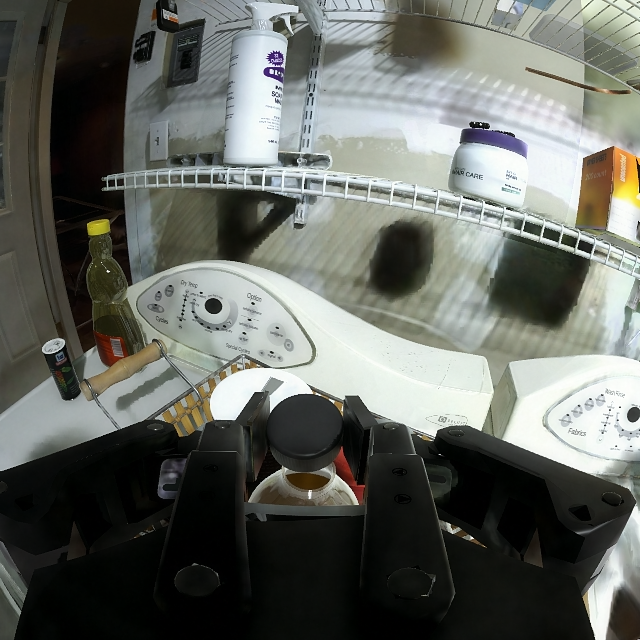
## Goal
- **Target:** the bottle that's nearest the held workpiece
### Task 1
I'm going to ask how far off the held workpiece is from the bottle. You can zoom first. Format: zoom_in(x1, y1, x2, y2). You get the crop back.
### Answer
zoom_in(210, 380, 370, 540)
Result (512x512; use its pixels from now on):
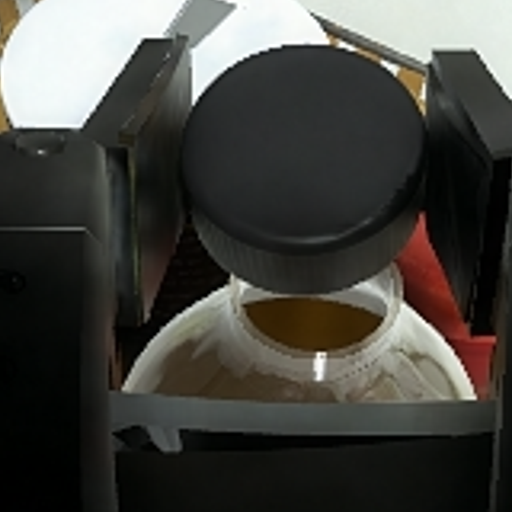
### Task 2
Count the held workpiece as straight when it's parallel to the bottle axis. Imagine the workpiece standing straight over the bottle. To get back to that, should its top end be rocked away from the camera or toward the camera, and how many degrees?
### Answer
Away from the camera, 11.7 degrees.
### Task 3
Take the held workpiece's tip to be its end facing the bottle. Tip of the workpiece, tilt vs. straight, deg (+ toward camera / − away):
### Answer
-11.7°
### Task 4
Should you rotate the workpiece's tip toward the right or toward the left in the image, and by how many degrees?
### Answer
Toward the left, 3.3°
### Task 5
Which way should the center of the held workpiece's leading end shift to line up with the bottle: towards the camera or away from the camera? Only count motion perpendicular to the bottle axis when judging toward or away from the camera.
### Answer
away
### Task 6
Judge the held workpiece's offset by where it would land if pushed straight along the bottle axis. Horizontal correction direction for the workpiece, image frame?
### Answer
right
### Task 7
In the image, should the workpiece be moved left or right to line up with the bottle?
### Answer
Right
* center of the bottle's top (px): [315, 285]
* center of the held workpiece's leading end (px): [306, 191]
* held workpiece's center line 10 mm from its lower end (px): [306, 151]
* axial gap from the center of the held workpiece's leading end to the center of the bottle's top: 27.8 mm
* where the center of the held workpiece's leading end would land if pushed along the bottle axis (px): [293, 308]
